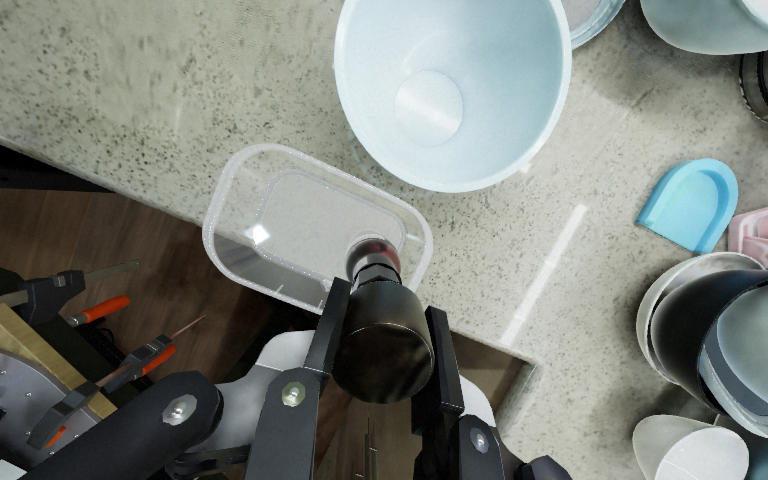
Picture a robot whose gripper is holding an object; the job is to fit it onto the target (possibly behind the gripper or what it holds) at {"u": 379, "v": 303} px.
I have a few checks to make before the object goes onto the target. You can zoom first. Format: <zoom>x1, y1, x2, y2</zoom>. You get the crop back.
<zoom>310, 260, 480, 430</zoom>
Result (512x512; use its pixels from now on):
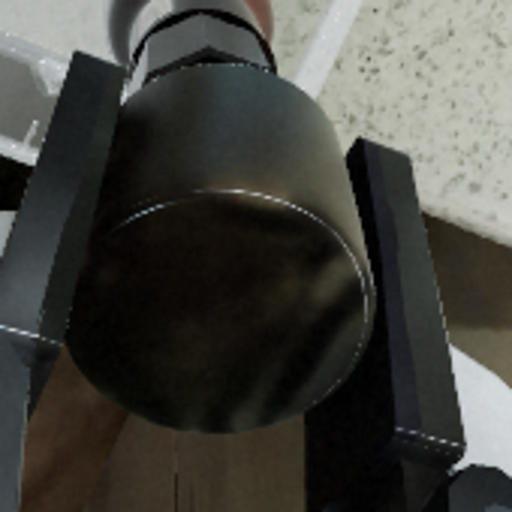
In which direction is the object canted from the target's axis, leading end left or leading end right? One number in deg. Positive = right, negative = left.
6
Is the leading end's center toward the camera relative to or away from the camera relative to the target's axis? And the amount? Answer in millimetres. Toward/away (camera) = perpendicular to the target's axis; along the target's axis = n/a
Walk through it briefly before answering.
Leading end at x=219, y=171, target at x=209, y=130
Gap along the axis ≈ 21.0 mm
Pushed straight on, it lands at x=209, y=112
Its miss has a component of 17.6 px toward the camera
Scale that way ≈ 5.66 px/mm
Offset = 17.6 / 5.66 = 3.1 mm
Answer: toward, 3.1 mm
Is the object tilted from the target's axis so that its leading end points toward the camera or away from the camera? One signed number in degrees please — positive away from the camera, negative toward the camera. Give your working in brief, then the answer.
If it were straight, the object would be seen about 27° from end-on
It's seen about 37° from end-on
Its back end leans 37 - 27 = 10° away from the camera, so its leading end points toward the camera
Answer: -10
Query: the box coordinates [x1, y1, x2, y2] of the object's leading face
[96, 61, 342, 269]
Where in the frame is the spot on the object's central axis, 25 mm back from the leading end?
x=217, y=321
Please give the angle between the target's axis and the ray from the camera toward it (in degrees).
24 deg
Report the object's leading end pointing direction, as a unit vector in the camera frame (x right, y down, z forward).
[0.00, -0.33, 0.95]
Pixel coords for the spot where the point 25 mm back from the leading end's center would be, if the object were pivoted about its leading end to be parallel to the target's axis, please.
x=238, y=284
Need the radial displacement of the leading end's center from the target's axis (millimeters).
3.1 mm
